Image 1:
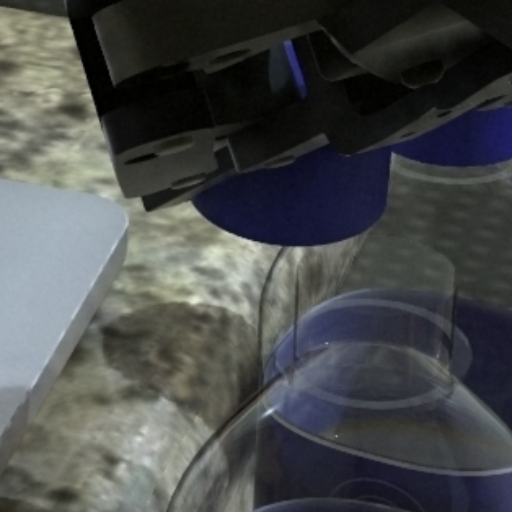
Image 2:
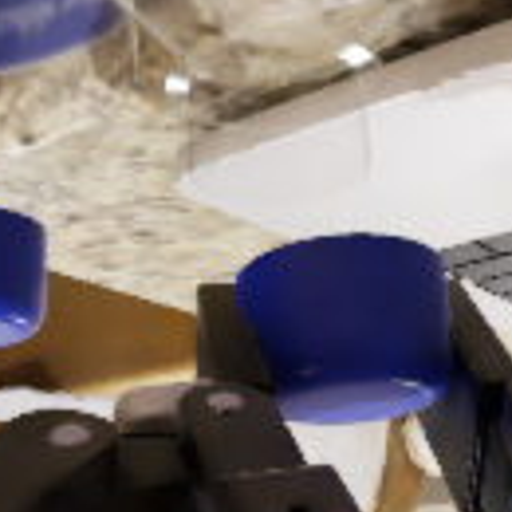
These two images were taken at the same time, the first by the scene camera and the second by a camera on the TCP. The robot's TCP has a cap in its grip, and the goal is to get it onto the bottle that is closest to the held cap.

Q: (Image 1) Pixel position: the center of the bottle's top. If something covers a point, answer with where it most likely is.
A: (377, 274)
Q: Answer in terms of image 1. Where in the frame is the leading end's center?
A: (286, 192)
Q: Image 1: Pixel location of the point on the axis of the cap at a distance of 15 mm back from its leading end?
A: (294, 110)
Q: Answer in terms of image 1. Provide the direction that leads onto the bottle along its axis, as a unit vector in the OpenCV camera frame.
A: [-0.06, 0.85, 0.53]
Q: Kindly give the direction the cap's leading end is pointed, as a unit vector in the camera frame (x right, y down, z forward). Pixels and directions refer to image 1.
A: [-0.10, 0.80, 0.58]
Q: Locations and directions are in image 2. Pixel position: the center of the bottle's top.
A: (281, 173)
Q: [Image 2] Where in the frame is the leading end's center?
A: (339, 274)
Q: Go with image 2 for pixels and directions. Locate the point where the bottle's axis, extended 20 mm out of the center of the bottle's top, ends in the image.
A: (289, 310)
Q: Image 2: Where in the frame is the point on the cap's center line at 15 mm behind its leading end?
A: (348, 371)
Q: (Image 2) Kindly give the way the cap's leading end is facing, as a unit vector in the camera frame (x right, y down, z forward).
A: [-0.02, -0.95, 0.30]
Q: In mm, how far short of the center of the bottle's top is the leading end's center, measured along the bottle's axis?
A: 11 mm
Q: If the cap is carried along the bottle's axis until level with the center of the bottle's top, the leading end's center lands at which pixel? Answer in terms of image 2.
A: (334, 204)
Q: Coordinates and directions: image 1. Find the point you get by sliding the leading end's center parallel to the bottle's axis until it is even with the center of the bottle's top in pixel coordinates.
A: (284, 255)
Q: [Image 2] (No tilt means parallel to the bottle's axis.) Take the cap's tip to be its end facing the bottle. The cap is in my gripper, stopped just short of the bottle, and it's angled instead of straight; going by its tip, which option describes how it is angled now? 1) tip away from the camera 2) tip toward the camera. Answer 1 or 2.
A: 1
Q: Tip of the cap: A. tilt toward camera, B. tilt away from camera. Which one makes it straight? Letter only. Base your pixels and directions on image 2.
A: A
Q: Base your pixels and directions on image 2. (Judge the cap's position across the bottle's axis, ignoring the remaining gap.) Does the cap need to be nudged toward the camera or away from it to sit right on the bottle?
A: Toward it
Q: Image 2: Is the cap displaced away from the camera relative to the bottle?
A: Yes
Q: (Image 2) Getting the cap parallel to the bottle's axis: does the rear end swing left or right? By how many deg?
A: 1° left
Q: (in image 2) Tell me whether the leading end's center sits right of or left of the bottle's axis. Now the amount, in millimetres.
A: 7 mm right
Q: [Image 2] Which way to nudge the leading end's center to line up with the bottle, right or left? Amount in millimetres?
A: 7 mm left
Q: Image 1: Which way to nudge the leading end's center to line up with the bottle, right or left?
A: Right
